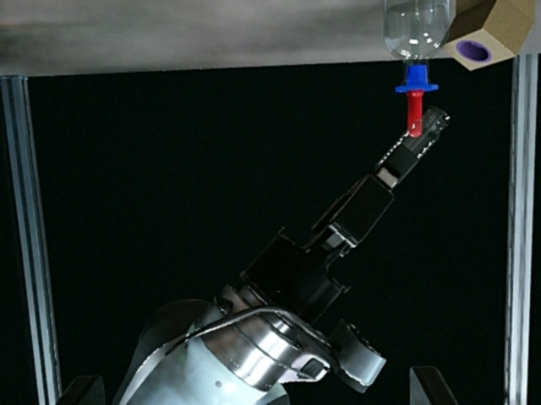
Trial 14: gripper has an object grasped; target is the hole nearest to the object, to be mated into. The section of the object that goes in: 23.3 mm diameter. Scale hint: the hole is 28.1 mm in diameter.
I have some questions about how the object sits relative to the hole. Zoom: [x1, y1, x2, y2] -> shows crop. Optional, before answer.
[310, 10, 510, 210]
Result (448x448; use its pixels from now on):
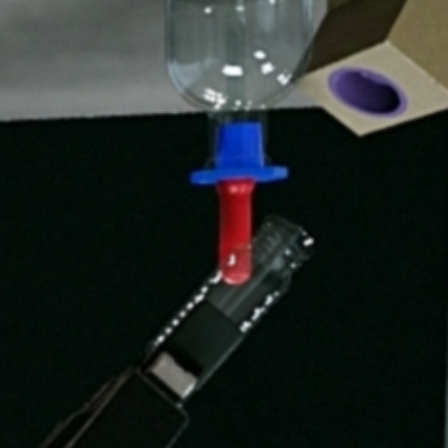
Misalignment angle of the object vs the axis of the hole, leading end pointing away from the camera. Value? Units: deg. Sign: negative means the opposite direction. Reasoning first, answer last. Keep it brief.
If it were straight, the object would be seen about 67° from end-on
It's seen about 68° from end-on
Its rear end leans 68 - 67 = 1° away from the camera, so its leading end points towards the camera
Answer: -1
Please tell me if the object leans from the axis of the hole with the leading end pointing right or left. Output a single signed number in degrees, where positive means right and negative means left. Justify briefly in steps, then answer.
Leading end at (290, 233)
30 mm back along its center line: (242, 288)
If it were straight, that would be at (256, 297)
The difference has a component of 16.7 px left
At about 2.55 px/mm, that's 16.7 / 2.55 = 6.5 mm
Its rear end leans asin(6.5 / 30) = 13° that way, so its leading end points right
Answer: 13
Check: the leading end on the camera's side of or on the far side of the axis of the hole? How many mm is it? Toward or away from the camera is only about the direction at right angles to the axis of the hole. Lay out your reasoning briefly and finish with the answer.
Leading end at (290, 233), hole at (367, 93)
Gap along the axis ≈ 72.6 mm
Pushed straight in, it lands at (371, 83)
Its miss has a component of 10.7 px towards the camera
Scale that way ≈ 1.32 px/mm
Offset = 10.7 / 1.32 = 8.1 mm
Answer: 8.1 mm to the camera's side
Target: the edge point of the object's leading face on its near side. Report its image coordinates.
(296, 223)
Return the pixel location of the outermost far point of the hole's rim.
(358, 108)
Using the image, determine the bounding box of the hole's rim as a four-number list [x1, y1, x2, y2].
[334, 71, 400, 113]
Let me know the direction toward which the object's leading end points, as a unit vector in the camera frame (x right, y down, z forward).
[0.66, -0.75, 0.05]
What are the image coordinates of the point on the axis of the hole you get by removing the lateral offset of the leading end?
(287, 240)
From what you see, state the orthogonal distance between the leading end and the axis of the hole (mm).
8.1
